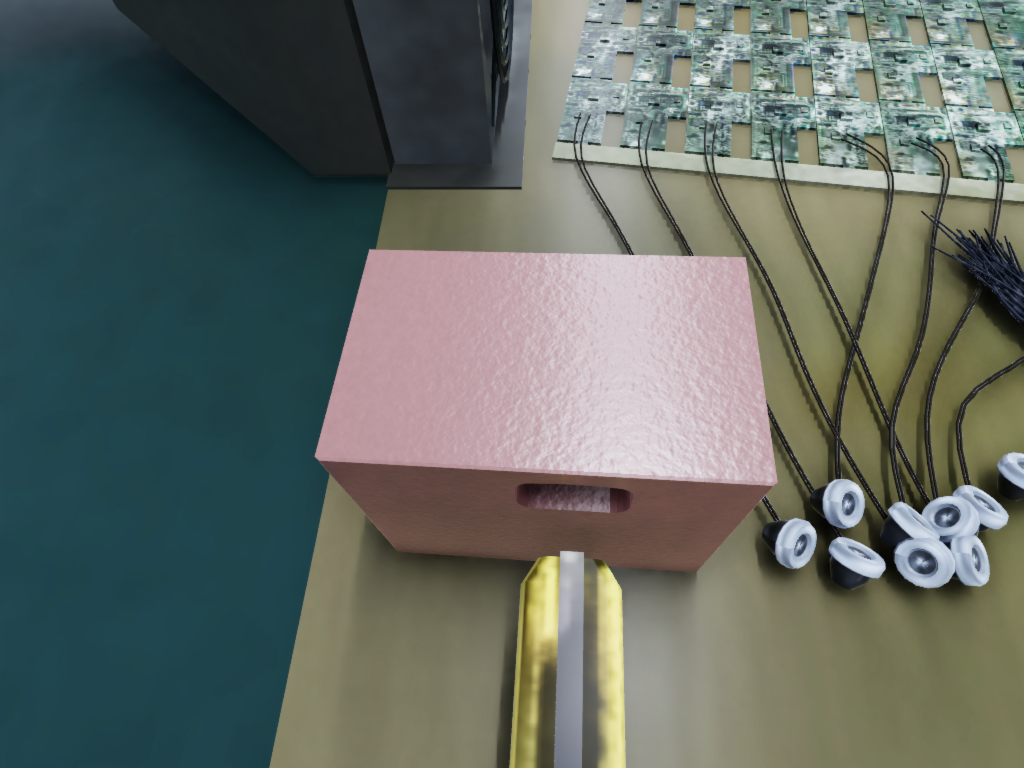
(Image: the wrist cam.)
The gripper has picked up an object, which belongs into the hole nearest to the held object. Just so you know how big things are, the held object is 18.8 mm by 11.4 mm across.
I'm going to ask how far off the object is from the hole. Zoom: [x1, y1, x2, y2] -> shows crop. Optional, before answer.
[390, 368, 790, 768]
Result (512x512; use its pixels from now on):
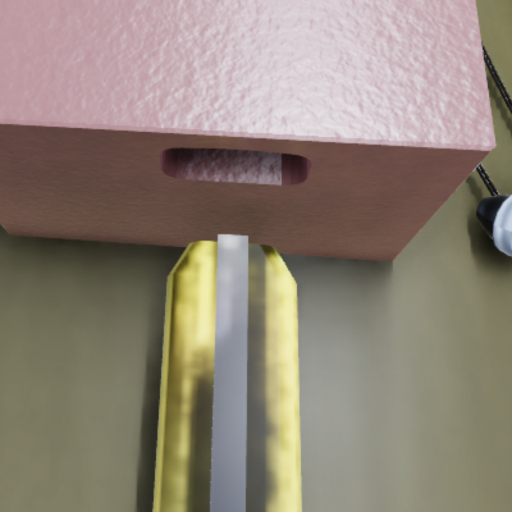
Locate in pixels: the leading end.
(231, 245)
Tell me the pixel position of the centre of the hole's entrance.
(234, 166)
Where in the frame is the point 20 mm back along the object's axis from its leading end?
(228, 390)
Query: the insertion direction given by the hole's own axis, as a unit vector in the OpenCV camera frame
[0.08, -0.87, 0.49]
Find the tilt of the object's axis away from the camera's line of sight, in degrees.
75
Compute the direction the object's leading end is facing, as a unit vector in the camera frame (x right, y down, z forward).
[0.07, -0.86, 0.51]
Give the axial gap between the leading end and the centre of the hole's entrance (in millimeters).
9.0
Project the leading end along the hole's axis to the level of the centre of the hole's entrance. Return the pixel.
(233, 188)
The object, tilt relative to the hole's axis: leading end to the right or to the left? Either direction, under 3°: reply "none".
none
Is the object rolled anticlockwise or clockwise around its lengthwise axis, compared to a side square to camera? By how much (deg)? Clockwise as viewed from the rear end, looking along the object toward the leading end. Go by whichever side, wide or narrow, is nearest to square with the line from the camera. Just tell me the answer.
2° clockwise
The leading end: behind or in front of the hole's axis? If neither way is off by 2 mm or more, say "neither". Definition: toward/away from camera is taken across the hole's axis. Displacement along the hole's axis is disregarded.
behind
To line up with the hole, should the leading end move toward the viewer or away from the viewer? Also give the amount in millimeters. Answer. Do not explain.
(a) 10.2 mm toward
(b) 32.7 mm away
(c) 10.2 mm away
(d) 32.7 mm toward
a
